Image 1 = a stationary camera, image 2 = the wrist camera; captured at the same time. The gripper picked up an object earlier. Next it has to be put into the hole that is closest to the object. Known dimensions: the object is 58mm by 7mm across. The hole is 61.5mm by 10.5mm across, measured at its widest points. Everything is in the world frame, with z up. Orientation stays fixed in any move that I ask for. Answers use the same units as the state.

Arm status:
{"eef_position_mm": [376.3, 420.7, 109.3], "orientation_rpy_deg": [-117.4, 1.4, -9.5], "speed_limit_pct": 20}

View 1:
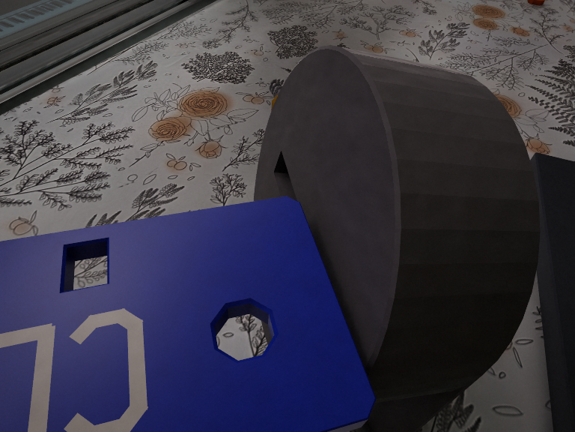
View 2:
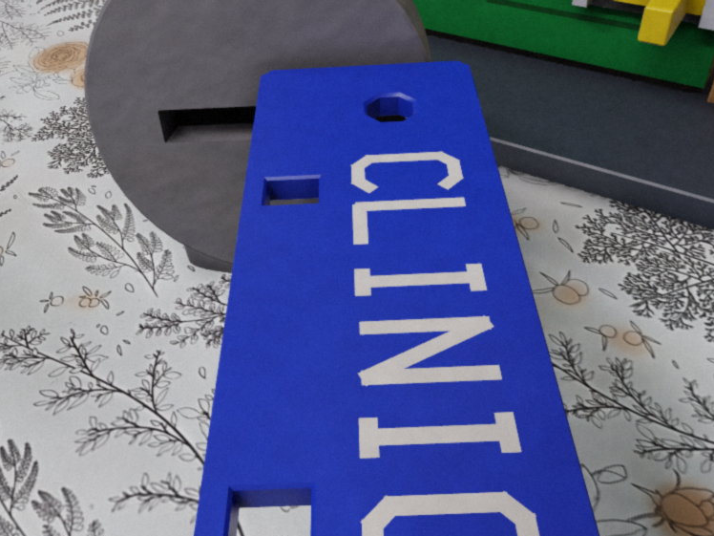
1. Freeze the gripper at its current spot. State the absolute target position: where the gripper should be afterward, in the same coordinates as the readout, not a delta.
[376.3, 420.7, 109.3]
